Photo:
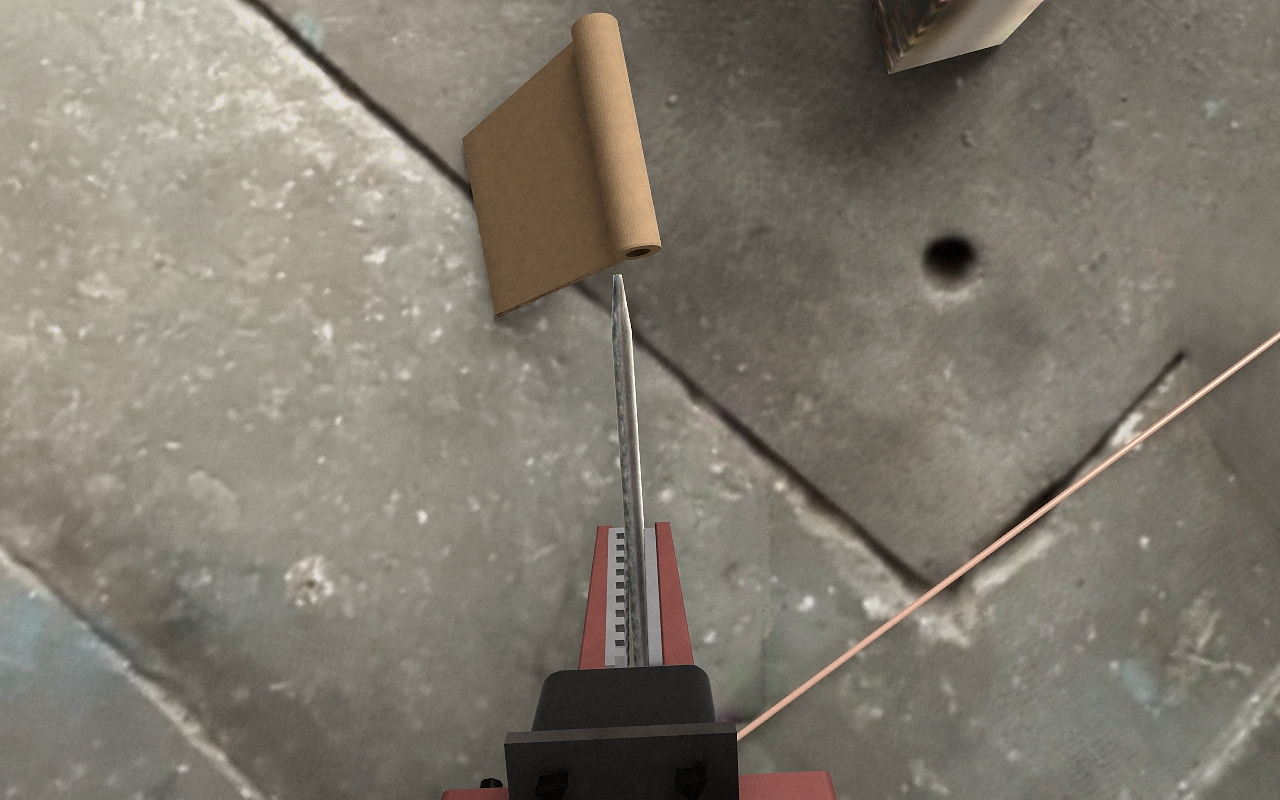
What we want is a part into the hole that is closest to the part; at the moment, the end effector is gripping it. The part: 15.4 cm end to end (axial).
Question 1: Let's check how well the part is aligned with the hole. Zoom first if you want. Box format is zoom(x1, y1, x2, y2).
zoom(550, 210, 710, 370)
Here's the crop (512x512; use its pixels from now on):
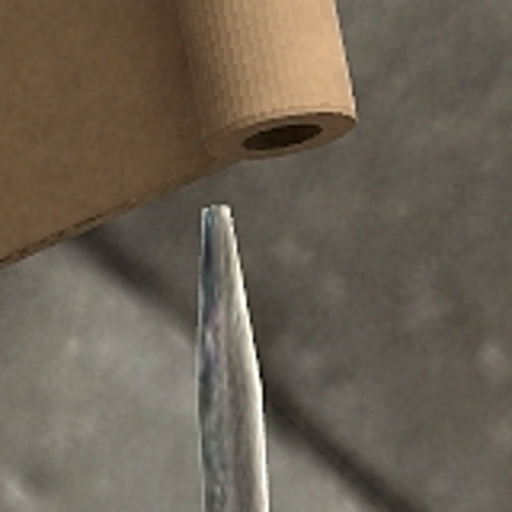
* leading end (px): [216, 207]
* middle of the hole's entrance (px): [281, 137]
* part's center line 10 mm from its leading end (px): [225, 337]
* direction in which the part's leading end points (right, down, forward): [-0.06, -0.97, -0.22]
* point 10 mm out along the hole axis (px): [306, 263]
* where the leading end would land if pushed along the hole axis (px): [205, 152]
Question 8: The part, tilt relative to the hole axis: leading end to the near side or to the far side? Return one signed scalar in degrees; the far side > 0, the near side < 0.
-15
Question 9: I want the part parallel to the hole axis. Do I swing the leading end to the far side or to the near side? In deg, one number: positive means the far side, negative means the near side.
15
